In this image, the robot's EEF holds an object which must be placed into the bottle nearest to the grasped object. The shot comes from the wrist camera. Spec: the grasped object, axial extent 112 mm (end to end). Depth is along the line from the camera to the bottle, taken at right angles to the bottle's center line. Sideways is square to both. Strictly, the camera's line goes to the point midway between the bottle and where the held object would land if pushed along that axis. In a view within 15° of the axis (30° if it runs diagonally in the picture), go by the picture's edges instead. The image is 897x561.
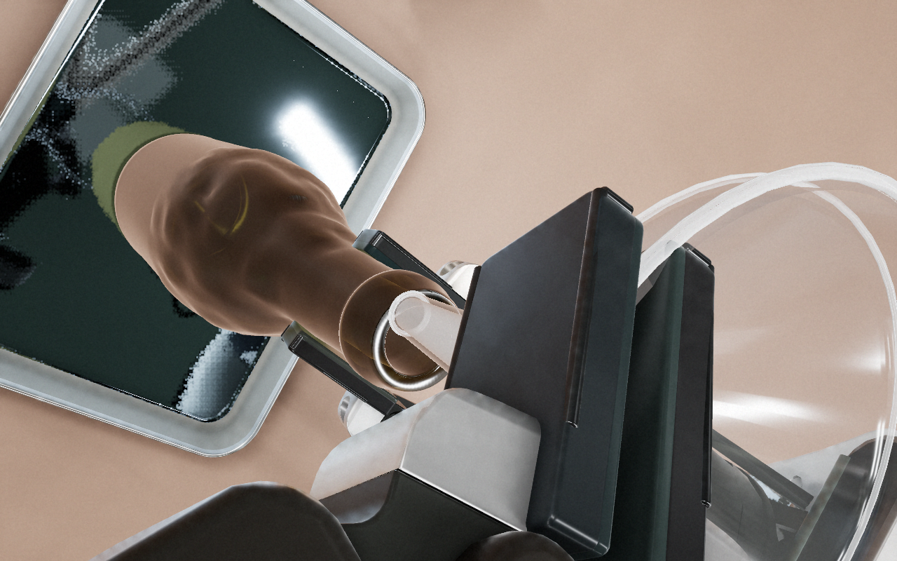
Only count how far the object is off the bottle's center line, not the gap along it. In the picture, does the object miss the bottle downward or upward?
It misses upward in the picture.
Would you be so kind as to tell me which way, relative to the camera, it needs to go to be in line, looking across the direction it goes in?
Away from the camera
